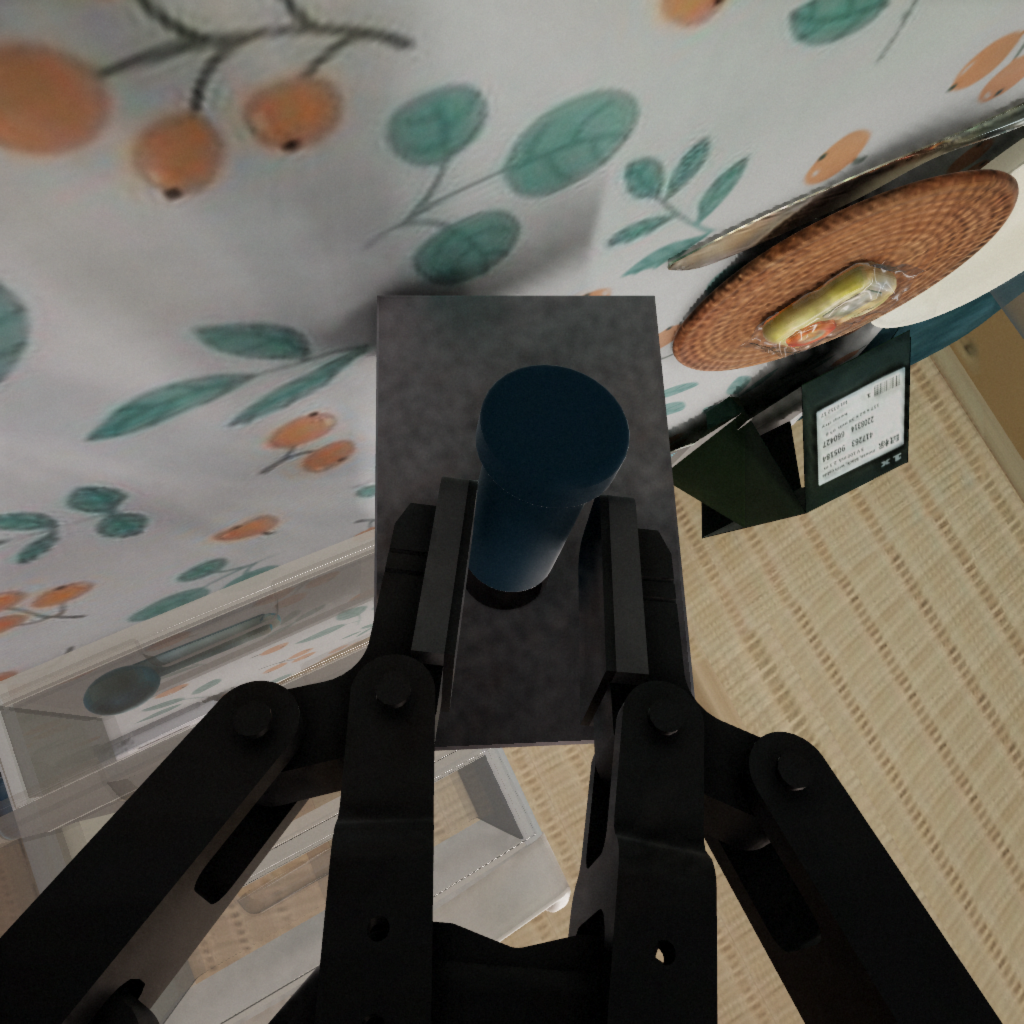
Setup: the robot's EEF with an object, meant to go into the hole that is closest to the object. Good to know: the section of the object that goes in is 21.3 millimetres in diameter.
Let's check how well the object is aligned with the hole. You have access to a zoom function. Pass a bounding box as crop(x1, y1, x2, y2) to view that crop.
crop(390, 350, 740, 700)
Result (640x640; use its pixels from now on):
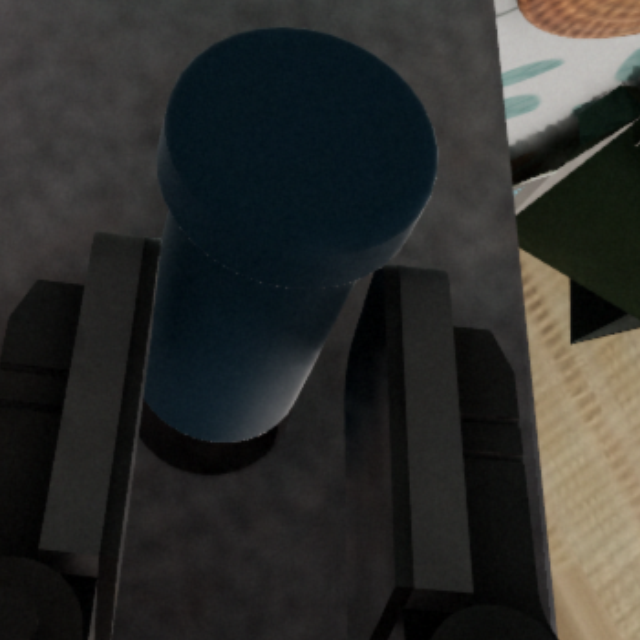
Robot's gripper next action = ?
Swing the object's rear end 7° to the left and 16° toward the bottom of the picture, pivoting on its leading end. Then push it straight in.
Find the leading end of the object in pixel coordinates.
[216, 365]
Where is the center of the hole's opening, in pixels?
[209, 390]
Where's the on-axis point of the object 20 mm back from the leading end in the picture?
[248, 282]
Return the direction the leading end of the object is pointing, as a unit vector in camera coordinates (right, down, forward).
[-0.18, 0.51, 0.84]
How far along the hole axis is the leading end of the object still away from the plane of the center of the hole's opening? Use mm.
Can't tell exactly from nearly end-on: probably 8 to 27 mm. A side view would help.
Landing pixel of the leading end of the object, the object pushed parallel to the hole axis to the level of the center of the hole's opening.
[210, 388]
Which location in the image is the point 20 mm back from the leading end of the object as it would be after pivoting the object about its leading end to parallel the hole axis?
[227, 329]
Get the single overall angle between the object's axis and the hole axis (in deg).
18
